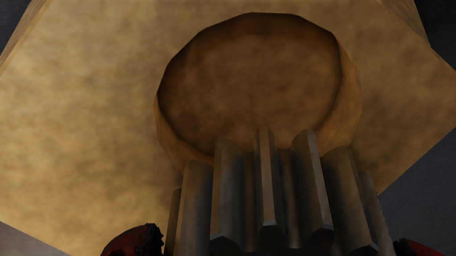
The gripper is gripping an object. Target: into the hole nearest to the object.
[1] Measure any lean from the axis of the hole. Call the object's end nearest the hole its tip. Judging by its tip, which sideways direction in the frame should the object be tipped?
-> Left
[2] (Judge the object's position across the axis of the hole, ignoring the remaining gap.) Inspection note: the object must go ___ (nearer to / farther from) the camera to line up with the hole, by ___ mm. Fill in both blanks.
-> Nearer to, 17.7 mm
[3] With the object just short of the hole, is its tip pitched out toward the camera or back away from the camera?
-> Out toward the camera
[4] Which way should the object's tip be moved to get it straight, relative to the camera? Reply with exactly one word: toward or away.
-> away
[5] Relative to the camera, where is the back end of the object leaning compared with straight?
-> Away from the camera
